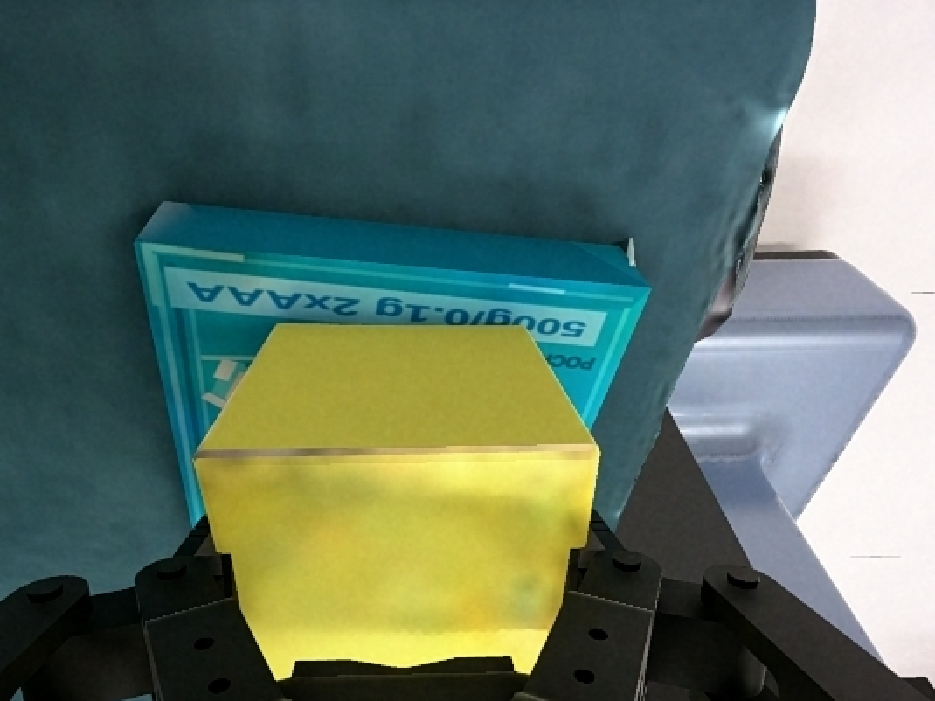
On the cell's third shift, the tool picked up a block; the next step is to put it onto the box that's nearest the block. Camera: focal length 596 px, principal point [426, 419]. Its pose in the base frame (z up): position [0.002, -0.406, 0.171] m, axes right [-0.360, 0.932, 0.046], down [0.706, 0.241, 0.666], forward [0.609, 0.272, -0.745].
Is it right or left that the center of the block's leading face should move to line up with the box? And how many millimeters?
Left, 6.8 mm
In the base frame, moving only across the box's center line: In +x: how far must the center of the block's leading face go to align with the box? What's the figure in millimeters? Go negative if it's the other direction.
31.2
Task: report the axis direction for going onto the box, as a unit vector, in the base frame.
[0.00, 0.00, -1.00]
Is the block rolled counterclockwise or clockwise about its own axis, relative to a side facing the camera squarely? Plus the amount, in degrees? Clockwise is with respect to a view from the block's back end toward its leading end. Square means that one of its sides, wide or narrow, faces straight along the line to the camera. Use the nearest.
0 degrees
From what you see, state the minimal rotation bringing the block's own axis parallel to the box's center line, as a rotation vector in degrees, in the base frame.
[-5, 14, 0]
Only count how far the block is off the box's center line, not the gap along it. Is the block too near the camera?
Yes
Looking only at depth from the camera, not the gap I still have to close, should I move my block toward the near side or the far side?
Toward the far side.
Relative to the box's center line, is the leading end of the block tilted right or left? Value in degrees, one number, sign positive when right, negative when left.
1
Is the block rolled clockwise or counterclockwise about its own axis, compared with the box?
Counterclockwise
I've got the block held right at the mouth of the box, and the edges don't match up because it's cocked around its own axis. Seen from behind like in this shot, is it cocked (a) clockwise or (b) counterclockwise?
b
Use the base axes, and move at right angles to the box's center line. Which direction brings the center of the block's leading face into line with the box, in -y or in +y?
+y
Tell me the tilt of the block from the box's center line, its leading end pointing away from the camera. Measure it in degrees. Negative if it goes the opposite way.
15
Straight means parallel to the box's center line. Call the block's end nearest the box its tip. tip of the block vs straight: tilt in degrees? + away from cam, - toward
+15°
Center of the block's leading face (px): [401, 431]
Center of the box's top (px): [380, 474]
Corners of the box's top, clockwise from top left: [130, 235], [652, 287], [517, 605], [205, 595]
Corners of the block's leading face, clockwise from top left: [273, 322], [525, 322], [507, 521], [295, 525]
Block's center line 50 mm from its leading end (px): [402, 533]
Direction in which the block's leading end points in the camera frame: [-0.04, -0.46, 0.89]
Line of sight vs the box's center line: 47 degrees
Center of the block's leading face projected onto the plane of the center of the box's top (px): [401, 408]
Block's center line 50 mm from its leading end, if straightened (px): [404, 571]
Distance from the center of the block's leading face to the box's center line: 31.4 mm
